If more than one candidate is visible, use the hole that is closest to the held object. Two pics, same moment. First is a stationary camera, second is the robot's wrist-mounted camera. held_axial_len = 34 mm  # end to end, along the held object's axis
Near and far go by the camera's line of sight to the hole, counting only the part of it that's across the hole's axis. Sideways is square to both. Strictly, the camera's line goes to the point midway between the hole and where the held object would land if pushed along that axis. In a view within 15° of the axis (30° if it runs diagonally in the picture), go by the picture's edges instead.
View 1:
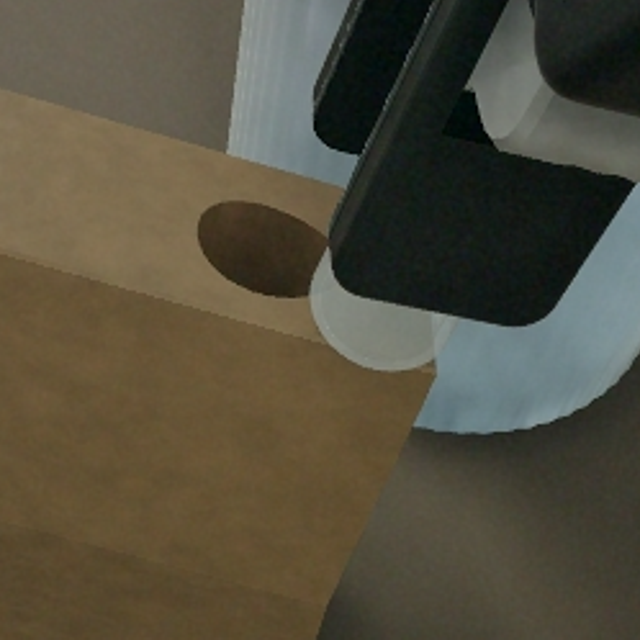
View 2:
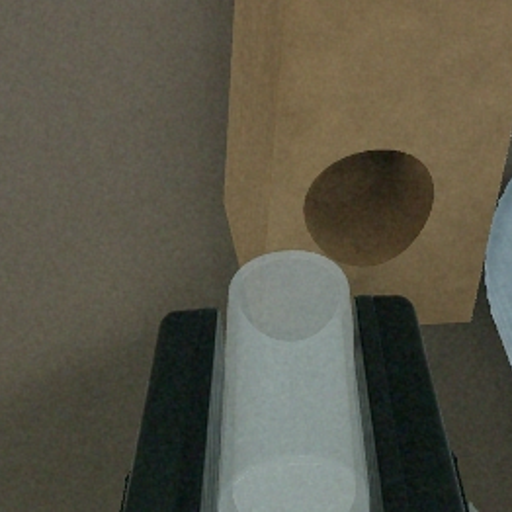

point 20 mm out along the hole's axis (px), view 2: (420, 297)
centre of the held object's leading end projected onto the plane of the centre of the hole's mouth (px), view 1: (369, 331)
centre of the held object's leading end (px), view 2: (289, 298)
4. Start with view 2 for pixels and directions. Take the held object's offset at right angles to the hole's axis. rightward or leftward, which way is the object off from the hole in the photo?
leftward
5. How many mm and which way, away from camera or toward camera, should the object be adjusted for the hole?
6.2 mm toward the camera.
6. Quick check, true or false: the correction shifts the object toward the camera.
True
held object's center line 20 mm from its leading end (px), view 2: (292, 407)
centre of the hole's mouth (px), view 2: (370, 208)
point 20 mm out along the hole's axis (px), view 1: (323, 101)
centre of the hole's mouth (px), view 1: (269, 248)
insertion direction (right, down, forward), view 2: [-0.20, -0.43, 0.88]
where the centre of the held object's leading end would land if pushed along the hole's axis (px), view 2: (286, 287)
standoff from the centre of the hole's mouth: 2.6 mm
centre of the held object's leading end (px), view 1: (376, 313)
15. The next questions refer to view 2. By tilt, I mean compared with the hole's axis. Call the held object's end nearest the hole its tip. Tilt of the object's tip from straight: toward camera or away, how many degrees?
Away, 4°
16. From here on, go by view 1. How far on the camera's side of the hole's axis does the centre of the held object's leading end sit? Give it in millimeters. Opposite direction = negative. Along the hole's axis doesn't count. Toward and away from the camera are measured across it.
7.7
